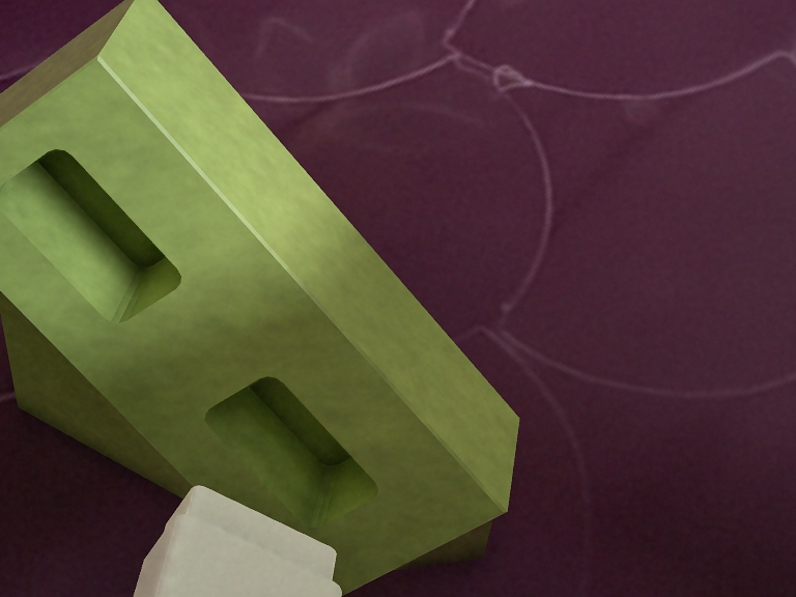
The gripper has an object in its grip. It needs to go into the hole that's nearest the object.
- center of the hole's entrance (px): (292, 454)
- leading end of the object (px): (250, 540)
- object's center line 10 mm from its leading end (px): (243, 575)
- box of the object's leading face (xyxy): [161, 482, 340, 596]
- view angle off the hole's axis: 40°
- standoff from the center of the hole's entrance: 32.2 mm
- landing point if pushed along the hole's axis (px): (280, 446)
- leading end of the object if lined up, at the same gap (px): (263, 548)
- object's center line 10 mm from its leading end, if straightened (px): (240, 572)
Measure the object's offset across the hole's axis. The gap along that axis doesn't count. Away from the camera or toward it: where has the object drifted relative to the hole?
Toward it
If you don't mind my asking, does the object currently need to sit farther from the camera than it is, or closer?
farther
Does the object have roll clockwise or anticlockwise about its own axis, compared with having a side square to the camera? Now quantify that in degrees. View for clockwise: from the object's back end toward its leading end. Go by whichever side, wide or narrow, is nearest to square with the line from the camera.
18° clockwise
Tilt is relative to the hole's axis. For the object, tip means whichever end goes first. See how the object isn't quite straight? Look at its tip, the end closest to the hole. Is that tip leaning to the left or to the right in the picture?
Left
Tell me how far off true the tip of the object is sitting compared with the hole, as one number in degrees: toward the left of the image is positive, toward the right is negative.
3°
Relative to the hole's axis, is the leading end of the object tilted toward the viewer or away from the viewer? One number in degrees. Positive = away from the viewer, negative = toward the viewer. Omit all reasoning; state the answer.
-3
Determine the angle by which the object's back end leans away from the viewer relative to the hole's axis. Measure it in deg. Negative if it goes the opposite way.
3
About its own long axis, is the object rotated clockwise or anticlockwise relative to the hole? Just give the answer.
anticlockwise
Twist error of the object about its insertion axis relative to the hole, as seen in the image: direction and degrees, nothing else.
counterclockwise 21°
